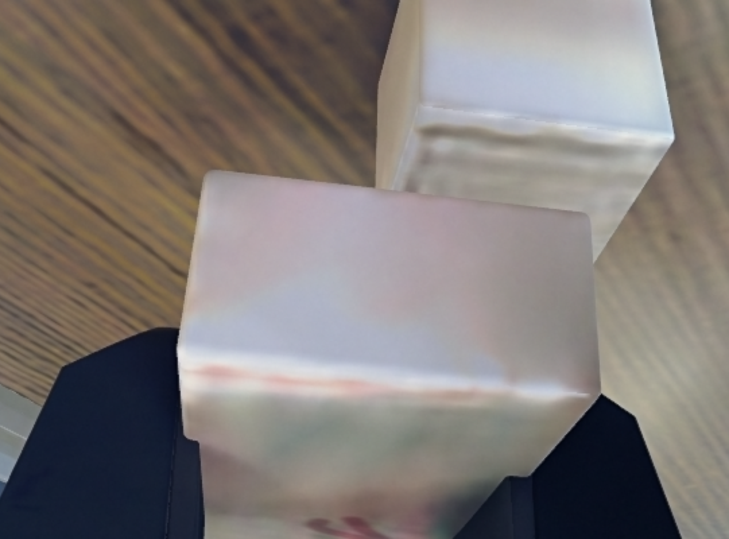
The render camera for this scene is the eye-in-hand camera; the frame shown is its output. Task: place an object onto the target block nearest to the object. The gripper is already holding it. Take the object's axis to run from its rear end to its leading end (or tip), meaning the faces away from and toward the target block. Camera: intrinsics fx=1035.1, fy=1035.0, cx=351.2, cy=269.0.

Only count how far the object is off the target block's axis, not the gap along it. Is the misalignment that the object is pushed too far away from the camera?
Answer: No
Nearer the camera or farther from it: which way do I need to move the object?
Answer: Farther from it.
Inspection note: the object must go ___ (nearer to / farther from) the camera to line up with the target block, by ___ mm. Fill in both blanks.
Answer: Farther from, 8.9 mm
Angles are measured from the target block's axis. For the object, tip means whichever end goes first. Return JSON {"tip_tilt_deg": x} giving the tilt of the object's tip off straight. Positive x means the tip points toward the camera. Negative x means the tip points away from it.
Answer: {"tip_tilt_deg": 4}
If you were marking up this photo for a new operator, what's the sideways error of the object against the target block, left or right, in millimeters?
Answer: Left, 17.0 mm
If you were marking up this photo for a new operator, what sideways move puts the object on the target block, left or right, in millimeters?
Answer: Right, 17.0 mm
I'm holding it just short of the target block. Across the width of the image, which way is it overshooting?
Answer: To the left.
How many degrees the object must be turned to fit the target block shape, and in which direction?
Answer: 2° clockwise
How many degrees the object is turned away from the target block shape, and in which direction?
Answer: 2° counterclockwise
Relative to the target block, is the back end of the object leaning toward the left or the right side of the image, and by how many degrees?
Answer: Toward the left side, 2 degrees
